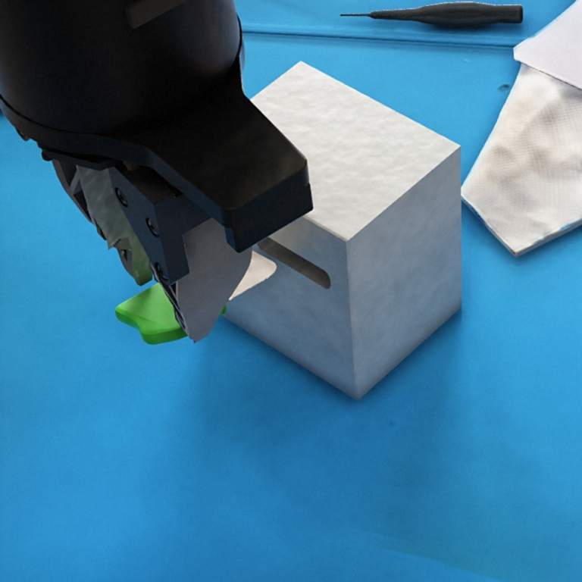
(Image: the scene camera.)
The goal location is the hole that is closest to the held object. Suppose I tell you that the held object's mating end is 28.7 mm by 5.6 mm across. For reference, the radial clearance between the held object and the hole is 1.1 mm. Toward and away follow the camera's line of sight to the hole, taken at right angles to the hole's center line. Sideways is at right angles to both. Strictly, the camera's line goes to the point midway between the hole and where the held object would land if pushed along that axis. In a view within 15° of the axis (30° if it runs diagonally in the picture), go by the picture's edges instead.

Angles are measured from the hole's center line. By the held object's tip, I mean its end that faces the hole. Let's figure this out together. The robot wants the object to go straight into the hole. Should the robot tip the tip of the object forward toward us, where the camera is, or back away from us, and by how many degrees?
Back away from us, 6 degrees.
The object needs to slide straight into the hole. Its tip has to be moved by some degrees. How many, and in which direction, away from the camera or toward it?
6 degrees, away from the camera.
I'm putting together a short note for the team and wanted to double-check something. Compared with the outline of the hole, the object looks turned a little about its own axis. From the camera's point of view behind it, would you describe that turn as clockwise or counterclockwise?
Counterclockwise
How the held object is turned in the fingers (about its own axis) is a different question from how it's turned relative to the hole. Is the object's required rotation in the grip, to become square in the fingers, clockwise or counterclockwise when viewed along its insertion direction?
Clockwise
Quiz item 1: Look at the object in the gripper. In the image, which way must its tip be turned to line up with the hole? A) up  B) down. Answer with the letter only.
A
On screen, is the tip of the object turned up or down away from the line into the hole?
down
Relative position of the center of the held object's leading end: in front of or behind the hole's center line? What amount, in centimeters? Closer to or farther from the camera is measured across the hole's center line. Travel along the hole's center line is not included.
0.92 cm behind
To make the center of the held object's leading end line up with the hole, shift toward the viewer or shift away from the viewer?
Toward
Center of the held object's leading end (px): (261, 255)
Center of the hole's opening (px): (292, 260)
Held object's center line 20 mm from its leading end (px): (209, 286)
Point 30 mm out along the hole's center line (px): (225, 316)
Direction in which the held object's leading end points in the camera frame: [0.79, -0.48, 0.39]
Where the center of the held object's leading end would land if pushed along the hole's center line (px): (266, 251)
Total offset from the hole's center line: 1.17 cm
